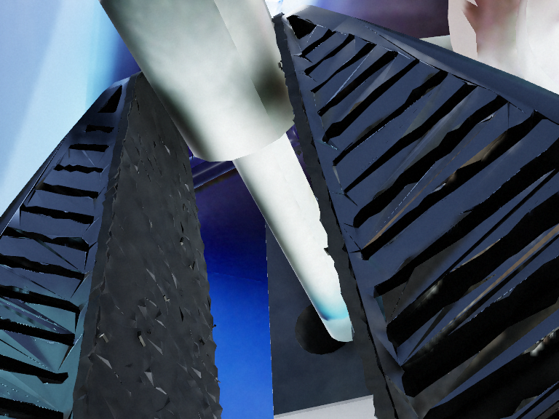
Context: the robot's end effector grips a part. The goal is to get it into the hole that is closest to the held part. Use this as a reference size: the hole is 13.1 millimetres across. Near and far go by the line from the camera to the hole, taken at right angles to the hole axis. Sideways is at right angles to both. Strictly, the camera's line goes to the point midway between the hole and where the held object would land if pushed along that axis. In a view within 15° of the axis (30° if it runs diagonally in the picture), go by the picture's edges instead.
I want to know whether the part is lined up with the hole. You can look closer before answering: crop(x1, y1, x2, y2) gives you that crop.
crop(280, 209, 490, 419)
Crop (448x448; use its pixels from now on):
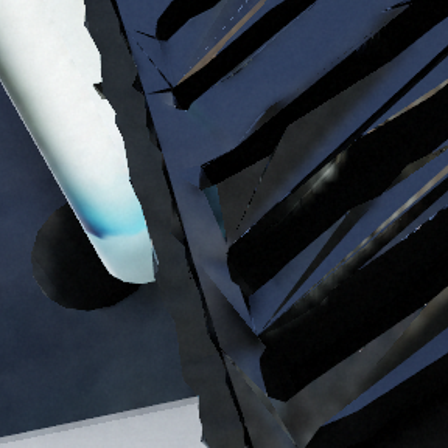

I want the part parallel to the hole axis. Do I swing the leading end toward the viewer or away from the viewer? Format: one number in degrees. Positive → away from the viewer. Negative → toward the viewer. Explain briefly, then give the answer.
If it were straight, the part would be seen about 33° from end-on
It's seen about 37° from end-on
Its tail end leans 37 - 33 = 4° away from the viewer, so its leading end points toward the viewer
Answer: 4

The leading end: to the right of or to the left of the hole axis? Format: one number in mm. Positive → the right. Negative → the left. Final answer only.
4.7

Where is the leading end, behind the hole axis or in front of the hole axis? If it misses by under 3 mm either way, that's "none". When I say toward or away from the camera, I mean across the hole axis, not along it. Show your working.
Leading end at [145, 243], hole at [93, 249]
Gap along the axis ≈ 2.7 mm
Pushed straight in, it lands at [152, 256]
Its miss has a component of 36.3 px toward the viewer
Scale that way ≈ 8.77 px/mm
Offset = 36.3 / 8.77 = 4.1 mm
Answer: In front
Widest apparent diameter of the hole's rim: 132 px
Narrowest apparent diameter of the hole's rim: 111 px
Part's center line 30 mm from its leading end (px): [38, 34]
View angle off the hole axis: 34°
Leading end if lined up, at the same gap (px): [85, 236]
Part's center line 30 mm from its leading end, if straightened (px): [40, 56]
